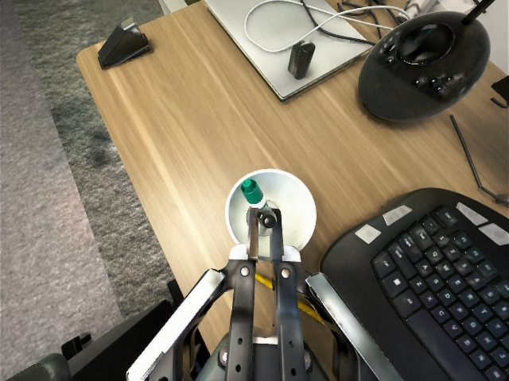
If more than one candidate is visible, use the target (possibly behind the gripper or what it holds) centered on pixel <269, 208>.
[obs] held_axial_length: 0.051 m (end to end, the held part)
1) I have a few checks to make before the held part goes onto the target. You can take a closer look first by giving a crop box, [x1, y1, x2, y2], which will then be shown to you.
[220, 150, 320, 250]
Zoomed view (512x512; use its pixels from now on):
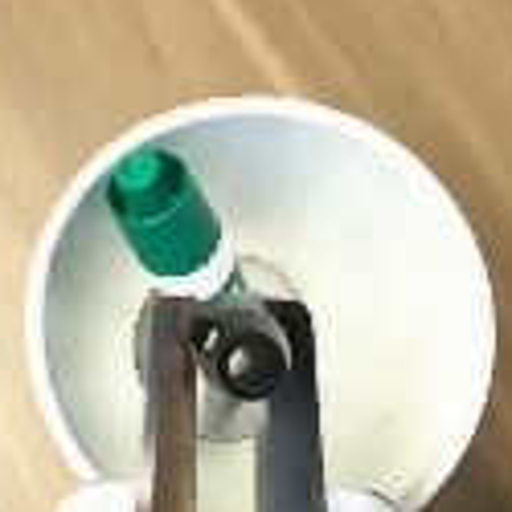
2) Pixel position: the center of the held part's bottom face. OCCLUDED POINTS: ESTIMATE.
[227, 330]
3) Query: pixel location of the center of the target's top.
[254, 298]
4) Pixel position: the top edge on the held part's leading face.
[226, 293]
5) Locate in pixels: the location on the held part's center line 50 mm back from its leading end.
[250, 365]
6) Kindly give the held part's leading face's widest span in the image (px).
76 px
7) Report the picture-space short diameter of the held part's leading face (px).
75 px
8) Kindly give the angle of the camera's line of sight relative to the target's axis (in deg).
8°
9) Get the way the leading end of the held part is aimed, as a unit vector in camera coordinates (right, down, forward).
[0.02, 0.08, 1.00]
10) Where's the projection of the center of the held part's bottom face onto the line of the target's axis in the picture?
[268, 283]
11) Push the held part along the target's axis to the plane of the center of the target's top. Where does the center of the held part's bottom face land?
[219, 338]
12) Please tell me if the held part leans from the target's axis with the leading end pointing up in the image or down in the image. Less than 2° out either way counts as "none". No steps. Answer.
up
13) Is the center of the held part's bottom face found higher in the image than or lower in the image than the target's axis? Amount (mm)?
lower, 7.7 mm
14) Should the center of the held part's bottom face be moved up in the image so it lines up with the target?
yes
